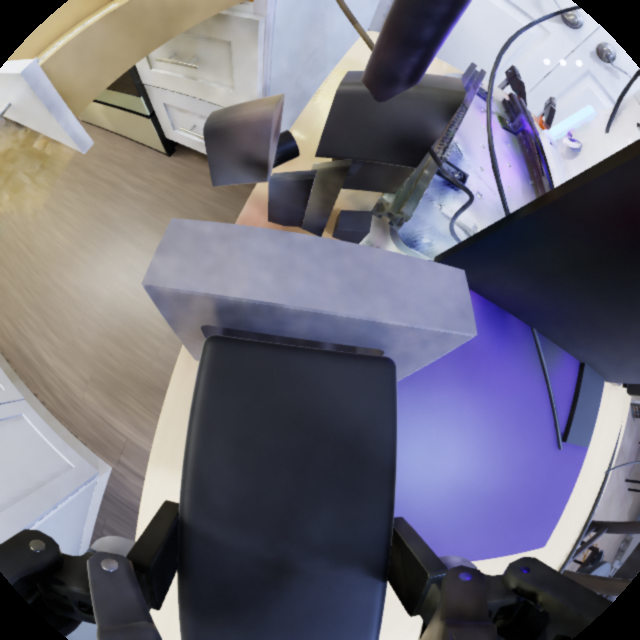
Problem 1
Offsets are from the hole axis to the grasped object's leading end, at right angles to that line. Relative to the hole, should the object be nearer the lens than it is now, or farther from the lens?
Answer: Farther

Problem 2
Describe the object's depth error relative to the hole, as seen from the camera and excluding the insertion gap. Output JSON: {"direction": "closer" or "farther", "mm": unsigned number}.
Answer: {"direction": "closer", "mm": 5.8}

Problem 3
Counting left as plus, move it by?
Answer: 3.9 mm

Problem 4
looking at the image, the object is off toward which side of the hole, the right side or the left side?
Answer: the right side

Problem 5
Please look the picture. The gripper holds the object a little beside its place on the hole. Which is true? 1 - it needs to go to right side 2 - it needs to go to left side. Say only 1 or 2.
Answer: 2
